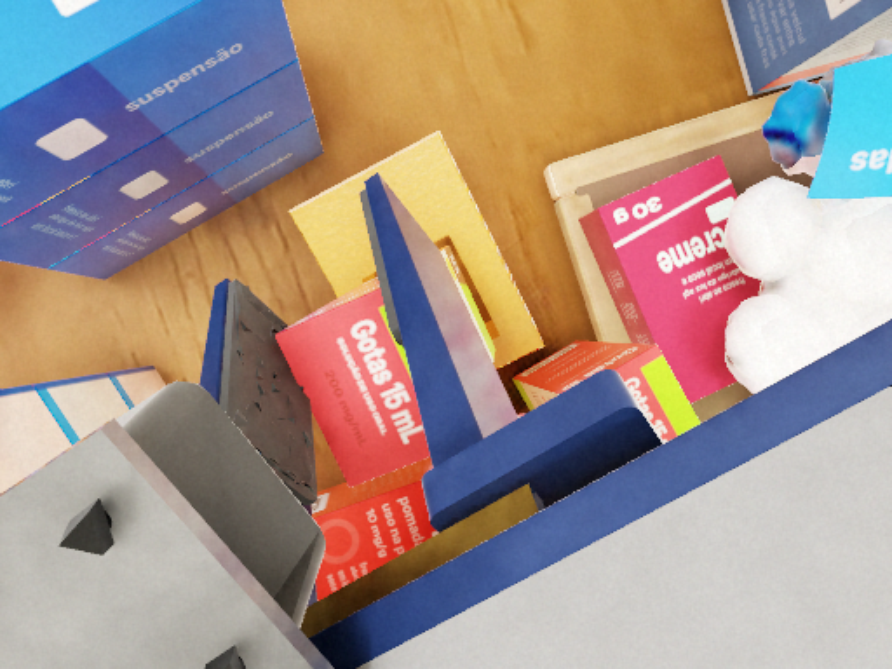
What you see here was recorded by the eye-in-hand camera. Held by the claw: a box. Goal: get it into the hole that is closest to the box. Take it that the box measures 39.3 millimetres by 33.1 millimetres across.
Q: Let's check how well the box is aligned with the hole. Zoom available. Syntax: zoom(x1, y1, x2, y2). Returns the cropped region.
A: zoom(210, 170, 600, 560)
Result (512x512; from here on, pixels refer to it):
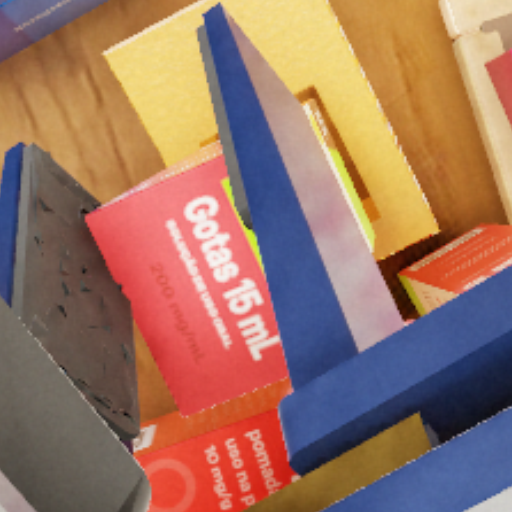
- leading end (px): (287, 192)
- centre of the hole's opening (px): (291, 180)
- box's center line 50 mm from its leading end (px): (255, 235)
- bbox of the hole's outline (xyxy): [197, 84, 382, 272]
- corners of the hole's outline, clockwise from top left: (197, 143), (313, 84), (382, 217), (269, 272)
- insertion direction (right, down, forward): [0.00, -0.29, 0.96]

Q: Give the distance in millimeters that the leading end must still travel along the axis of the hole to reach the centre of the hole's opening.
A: Unclear from nearly end-on: about 0 to 19 mm. A side view would settle it.
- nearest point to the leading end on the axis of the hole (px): (290, 187)

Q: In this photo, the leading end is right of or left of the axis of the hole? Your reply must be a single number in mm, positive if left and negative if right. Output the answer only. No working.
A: +1

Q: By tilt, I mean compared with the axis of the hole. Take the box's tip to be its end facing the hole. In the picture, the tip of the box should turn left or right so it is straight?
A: left

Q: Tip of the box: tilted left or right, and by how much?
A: Right by 6°

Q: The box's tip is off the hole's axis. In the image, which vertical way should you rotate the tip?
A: Up

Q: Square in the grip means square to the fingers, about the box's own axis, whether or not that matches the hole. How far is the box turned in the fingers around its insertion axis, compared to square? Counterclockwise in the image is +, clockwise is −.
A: -9°

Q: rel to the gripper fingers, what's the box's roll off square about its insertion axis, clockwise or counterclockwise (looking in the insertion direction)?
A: clockwise

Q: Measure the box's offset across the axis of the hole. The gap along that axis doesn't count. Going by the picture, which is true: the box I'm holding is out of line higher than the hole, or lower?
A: lower

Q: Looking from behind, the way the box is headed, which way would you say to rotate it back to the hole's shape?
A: Counterclockwise.
